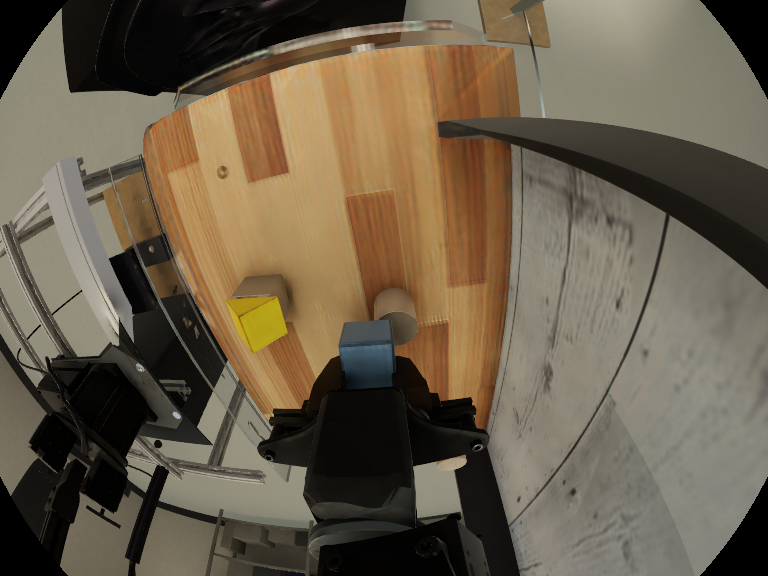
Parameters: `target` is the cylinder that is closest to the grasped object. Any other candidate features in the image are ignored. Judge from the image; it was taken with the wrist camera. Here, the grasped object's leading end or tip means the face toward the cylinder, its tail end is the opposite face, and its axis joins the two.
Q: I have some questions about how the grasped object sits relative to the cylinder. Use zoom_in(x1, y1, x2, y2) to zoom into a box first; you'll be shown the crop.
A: zoom_in(300, 290, 450, 440)
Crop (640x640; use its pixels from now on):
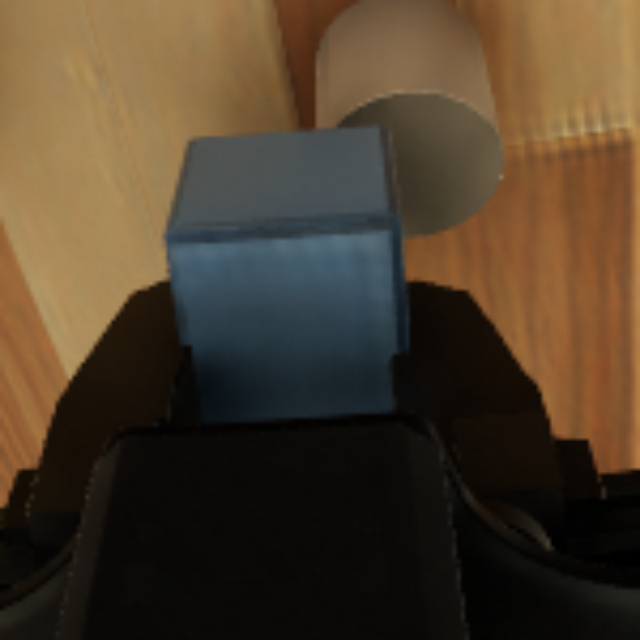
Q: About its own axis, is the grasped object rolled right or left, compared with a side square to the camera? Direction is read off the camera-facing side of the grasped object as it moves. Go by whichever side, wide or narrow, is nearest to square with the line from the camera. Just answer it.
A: Left
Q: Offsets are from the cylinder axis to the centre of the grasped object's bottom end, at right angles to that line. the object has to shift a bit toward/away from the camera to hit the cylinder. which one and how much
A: toward, 13 mm
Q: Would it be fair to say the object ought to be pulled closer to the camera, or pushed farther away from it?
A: pulled
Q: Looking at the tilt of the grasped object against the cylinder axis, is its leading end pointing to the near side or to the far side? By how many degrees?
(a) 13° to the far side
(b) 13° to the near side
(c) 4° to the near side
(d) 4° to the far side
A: a
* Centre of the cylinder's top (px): x=411, y=169
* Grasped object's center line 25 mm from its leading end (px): x=304, y=417
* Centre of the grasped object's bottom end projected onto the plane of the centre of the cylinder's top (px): x=306, y=237
